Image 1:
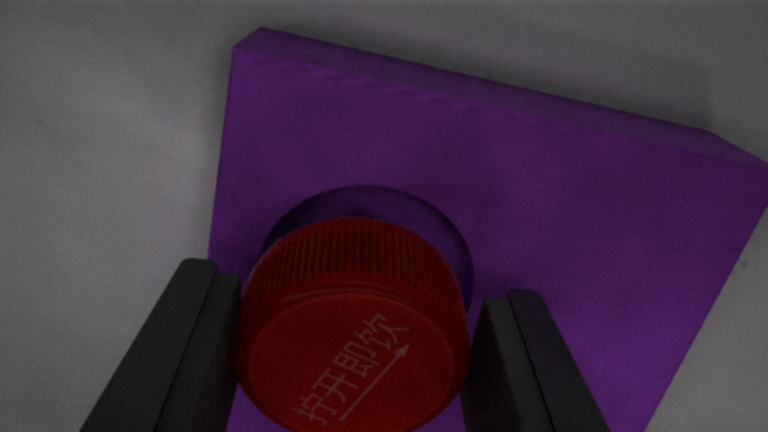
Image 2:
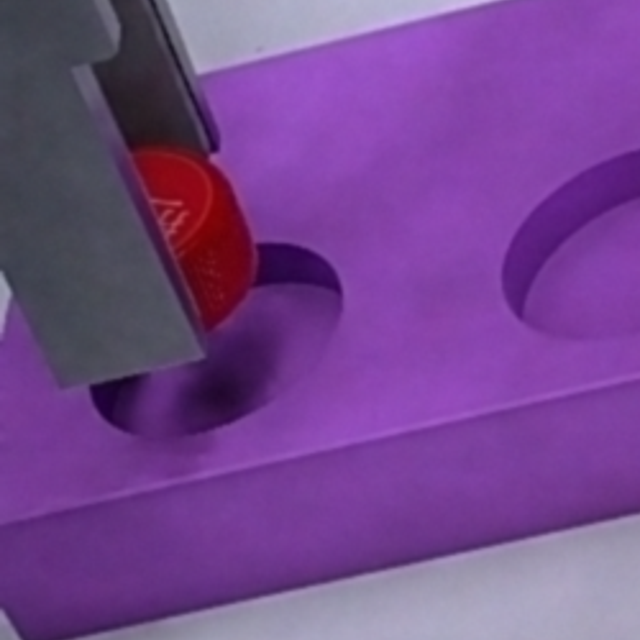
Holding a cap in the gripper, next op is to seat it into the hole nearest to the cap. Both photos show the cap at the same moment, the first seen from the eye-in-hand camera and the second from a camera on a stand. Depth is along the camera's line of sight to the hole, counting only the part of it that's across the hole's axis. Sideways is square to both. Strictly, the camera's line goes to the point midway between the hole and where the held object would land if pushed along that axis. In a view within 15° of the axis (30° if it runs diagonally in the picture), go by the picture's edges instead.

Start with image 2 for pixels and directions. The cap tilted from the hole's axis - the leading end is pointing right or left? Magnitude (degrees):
left, 7°
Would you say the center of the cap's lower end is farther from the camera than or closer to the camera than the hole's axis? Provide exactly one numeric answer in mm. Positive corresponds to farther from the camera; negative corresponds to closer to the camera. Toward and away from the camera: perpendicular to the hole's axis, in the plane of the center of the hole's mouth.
-0.4
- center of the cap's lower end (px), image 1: (353, 305)
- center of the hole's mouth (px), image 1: (365, 286)
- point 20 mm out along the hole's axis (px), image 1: (363, 367)
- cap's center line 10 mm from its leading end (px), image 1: (352, 358)
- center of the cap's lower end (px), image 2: (145, 290)
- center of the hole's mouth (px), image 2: (215, 338)
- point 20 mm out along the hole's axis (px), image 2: (152, 227)
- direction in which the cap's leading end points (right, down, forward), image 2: [0.21, 0.77, 0.60]
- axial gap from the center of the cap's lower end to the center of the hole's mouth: 12.3 mm
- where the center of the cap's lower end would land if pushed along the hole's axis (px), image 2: (184, 357)
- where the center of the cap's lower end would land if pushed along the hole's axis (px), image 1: (355, 262)
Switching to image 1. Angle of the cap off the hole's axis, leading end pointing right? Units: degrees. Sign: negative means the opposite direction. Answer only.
-1
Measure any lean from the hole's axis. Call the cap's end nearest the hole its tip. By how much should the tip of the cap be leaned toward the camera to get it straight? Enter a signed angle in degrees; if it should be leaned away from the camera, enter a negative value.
-7°
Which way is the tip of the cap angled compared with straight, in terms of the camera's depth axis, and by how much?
Toward the camera, 7°
